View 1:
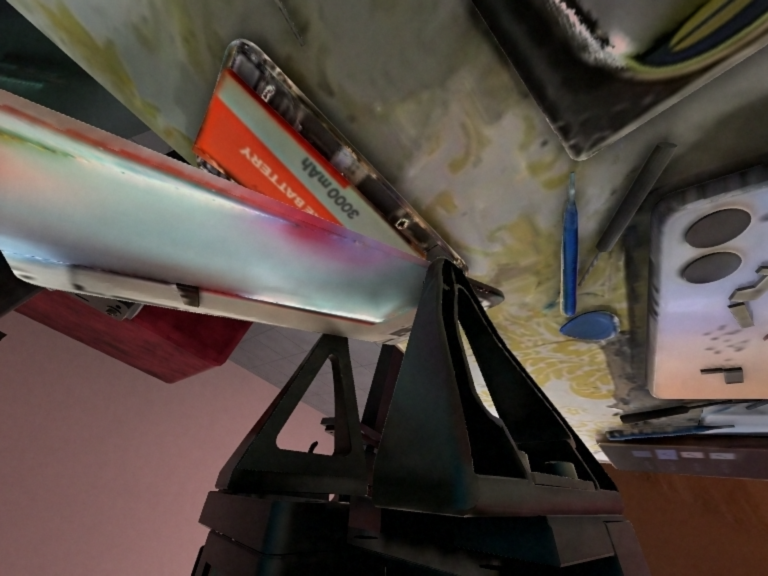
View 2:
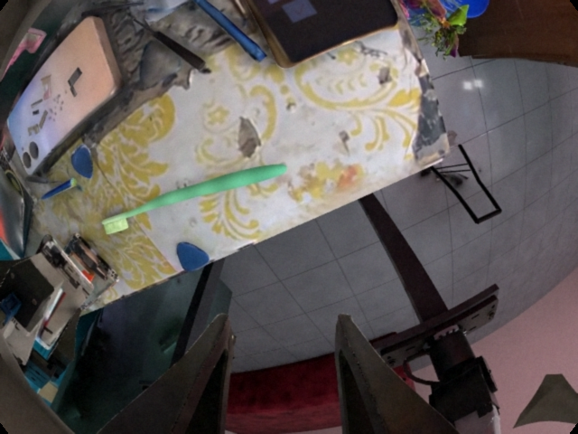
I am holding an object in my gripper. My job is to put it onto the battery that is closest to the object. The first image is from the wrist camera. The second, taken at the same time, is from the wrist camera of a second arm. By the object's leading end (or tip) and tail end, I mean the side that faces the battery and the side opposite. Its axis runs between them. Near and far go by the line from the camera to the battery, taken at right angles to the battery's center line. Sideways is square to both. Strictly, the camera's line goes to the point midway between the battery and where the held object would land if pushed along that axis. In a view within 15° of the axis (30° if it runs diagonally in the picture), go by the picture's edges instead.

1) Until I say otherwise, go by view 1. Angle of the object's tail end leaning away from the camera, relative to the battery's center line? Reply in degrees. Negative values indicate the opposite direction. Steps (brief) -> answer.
Leading end at x=319, y=284
10 mm back along its center line: x=318, y=307
If it were straight, that would be at x=308, y=303
The difference has a component of 0.3 px away from the camera
At about 1.5 px/mm, that's 0.3 / 1.5 = 0.2 mm
Its tail end leans asin(0.2 / 10) = 1° that way, so its leading end points toward the camera
So: 1
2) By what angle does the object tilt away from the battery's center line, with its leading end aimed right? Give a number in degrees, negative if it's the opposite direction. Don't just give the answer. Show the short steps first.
Leading end at x=319, y=284
10 mm back along its center line: x=318, y=307
If it were straight, that would be at x=308, y=303
The difference has a component of 10.8 px right
At about 2.67 px/mm, that's 10.8 / 2.67 = 4.0 mm
Its tail end leans asin(4.0 / 10) = 24° that way, so its leading end points left
So: -24
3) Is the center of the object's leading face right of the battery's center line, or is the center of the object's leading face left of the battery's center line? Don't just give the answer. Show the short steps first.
Leading end at x=319, y=284, battery at x=315, y=207
Gap along the axis ≈ 52.9 mm
Pushed straight on, it lands at x=358, y=215
Its miss has a component of 39.7 px right
Scale that way ≈ 1.95 px/mm
Offset = 39.7 / 1.95 = 20.4 mm
So: right
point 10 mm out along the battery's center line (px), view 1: x=307, y=217
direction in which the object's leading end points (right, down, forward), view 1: [-0.10, -0.87, 0.48]
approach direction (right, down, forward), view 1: [0.23, -0.71, 0.67]
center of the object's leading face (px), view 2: x=44, y=300
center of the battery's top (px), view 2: x=72, y=284
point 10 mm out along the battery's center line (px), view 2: x=68, y=289
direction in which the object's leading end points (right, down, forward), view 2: [-0.32, -0.23, 0.92]
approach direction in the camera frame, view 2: [-0.01, -0.50, 0.87]
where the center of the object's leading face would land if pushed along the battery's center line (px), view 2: x=67, y=271
